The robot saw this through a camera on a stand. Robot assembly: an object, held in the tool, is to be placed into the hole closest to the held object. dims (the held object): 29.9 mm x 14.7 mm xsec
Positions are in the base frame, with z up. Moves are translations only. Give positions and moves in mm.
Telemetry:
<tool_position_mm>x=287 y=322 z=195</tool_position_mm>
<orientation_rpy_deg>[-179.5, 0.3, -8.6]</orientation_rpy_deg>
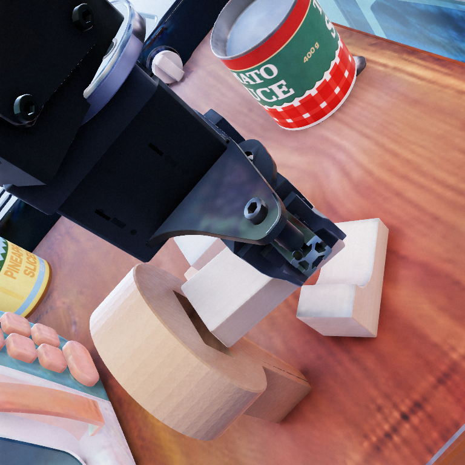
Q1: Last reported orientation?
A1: [-179.5, 0.3, -8.6]

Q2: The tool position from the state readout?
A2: x=287 y=322 z=195
